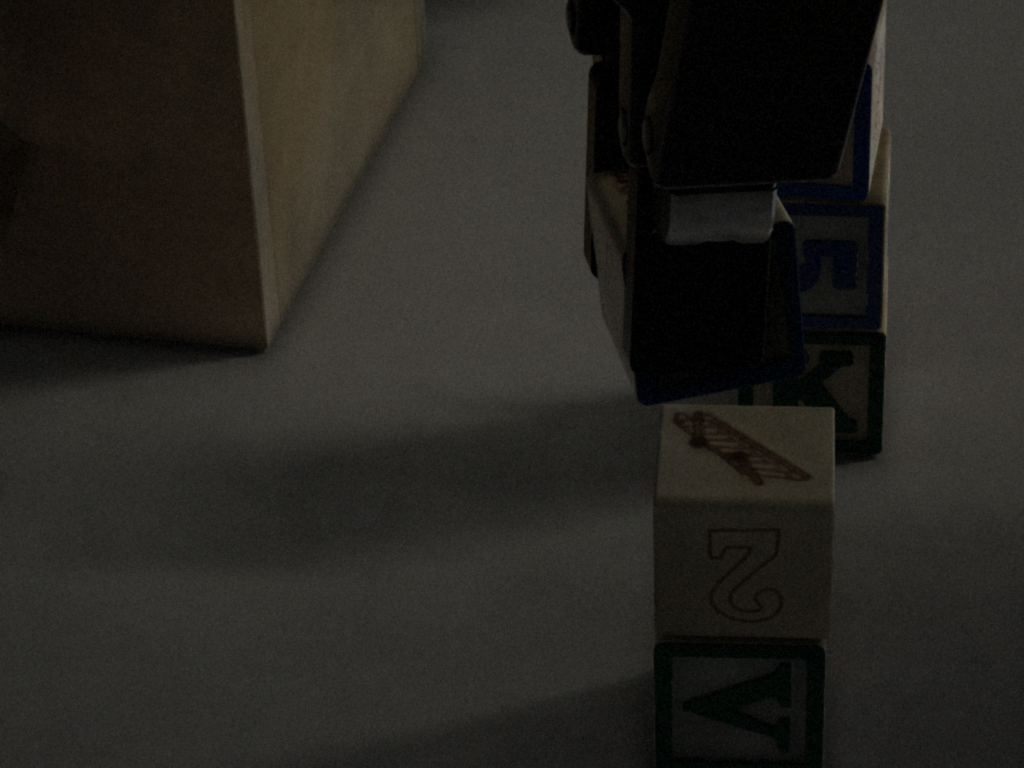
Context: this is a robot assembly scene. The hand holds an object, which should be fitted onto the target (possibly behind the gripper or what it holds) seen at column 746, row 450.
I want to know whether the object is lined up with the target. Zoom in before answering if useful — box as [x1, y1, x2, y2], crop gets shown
[460, 160, 960, 660]
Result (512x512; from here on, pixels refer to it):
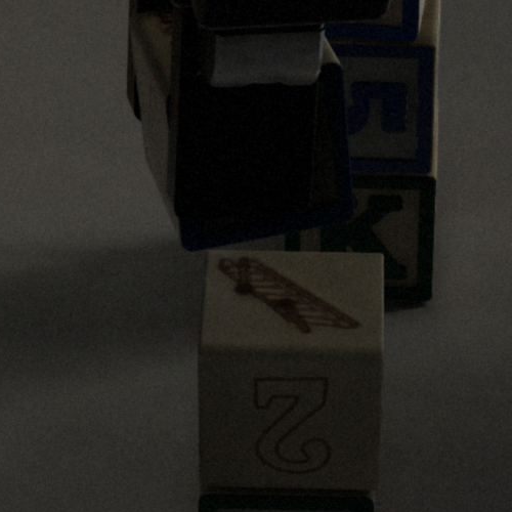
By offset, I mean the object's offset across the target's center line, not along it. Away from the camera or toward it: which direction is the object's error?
Toward the camera.
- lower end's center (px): (248, 193)
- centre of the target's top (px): (292, 297)
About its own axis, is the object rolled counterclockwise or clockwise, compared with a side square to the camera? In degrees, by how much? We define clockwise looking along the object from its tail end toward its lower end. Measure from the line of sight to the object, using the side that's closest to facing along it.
counterclockwise, 10°
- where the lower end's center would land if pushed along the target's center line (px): (248, 303)
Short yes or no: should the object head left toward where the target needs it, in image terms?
No
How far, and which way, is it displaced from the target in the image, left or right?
7 mm left
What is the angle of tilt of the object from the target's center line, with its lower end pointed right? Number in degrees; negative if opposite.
5
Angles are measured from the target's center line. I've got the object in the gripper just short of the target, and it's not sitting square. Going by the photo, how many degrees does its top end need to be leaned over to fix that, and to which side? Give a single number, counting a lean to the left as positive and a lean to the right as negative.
-5°
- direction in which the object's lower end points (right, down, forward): [0.12, 0.86, 0.50]
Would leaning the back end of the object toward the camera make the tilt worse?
No
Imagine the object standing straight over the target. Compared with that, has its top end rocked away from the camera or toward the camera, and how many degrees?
Away from the camera, 3 degrees.
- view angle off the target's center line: 55°
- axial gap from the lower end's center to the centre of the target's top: 22 mm
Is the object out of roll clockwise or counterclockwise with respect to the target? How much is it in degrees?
counterclockwise, 15°
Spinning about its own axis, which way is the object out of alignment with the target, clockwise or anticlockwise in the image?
It's out anticlockwise.
